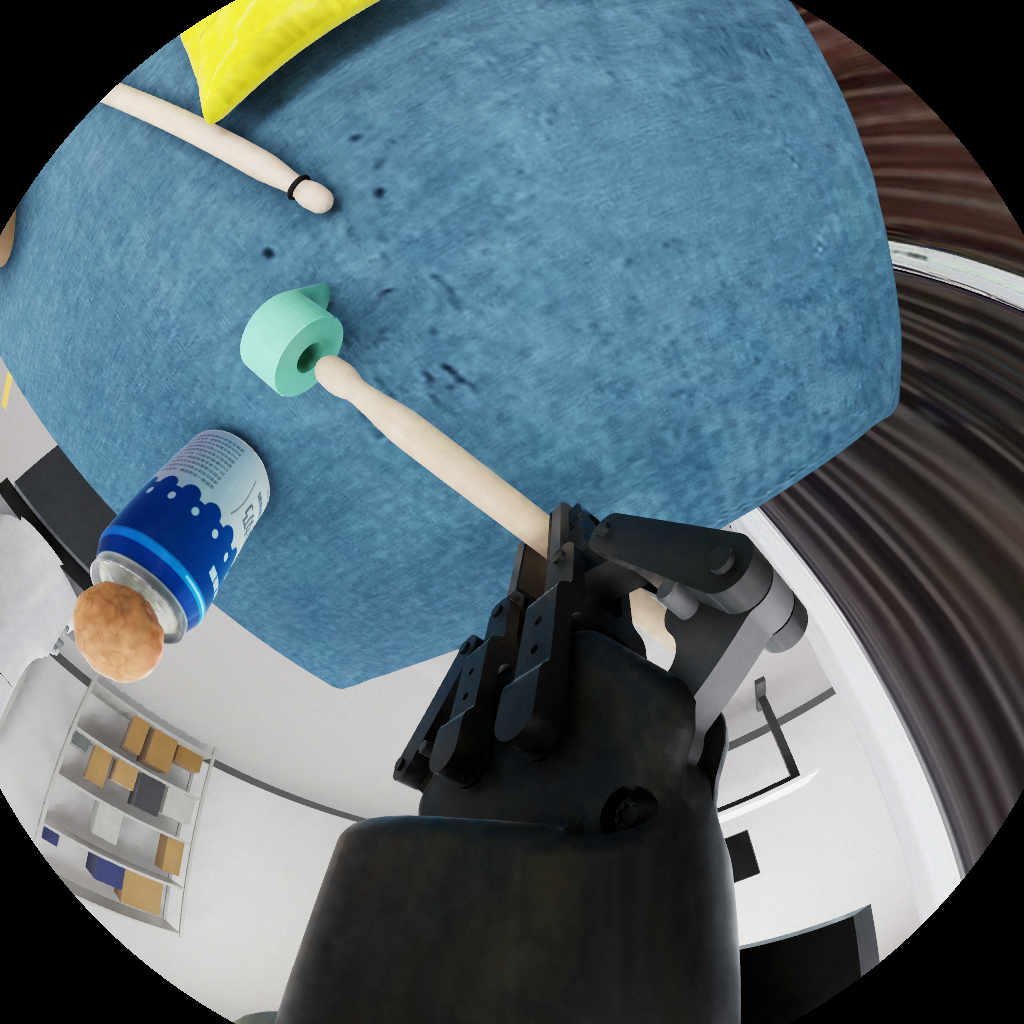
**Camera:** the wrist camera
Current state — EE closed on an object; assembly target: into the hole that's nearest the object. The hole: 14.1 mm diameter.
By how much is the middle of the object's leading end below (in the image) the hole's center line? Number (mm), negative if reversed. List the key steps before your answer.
Leading end at (318, 362), hole at (310, 357)
Gap along the axis ≈ 3.7 mm
Pushed straight in, it lands at (312, 357)
Its miss has a component of 1.7 px toward the top of the picture
Scale that way ≈ 2.56 px/mm
Offset = 1.7 / 2.56 = 0.7 mm
So: -0.7
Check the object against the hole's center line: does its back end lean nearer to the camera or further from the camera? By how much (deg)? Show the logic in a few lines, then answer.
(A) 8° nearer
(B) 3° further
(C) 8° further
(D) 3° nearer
Leading end at (318, 362)
50 mm back along its center line: (415, 436)
If it were straight, that would be at (412, 434)
The difference has a component of 4.6 px further from the camera
At about 0.65 px/mm, that's 4.6 / 0.65 = 7.1 mm
Its back end leans asin(7.1 / 50) = 8° that way, so its leading end points nearer to the camera
So: C
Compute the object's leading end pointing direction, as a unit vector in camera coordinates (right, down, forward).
[-0.78, -0.60, -0.20]
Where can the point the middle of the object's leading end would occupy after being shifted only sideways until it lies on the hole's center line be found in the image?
(316, 362)
